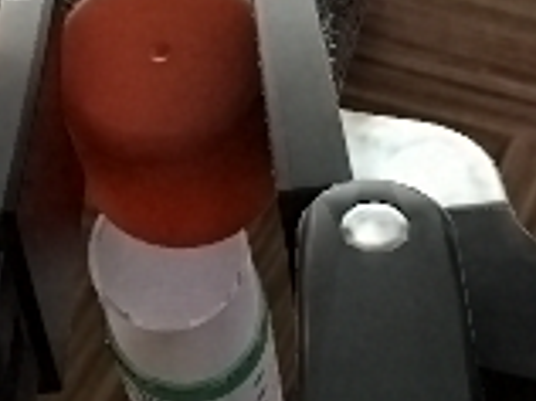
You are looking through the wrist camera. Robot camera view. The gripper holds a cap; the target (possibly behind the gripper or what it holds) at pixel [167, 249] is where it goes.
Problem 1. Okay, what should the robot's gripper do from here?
Shift the cap 5.5 mm left and 2.1 mm away from the camera. Then guide it straight on.
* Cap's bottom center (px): (183, 147)
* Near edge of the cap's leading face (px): (210, 246)
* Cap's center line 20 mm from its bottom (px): (161, 59)
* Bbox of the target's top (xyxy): [88, 174, 248, 331]
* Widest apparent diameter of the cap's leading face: 208 px
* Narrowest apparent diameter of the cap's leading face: 190 px
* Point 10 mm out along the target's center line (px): (158, 216)
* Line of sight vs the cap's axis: 29.4°
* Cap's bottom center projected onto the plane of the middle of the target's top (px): (207, 253)
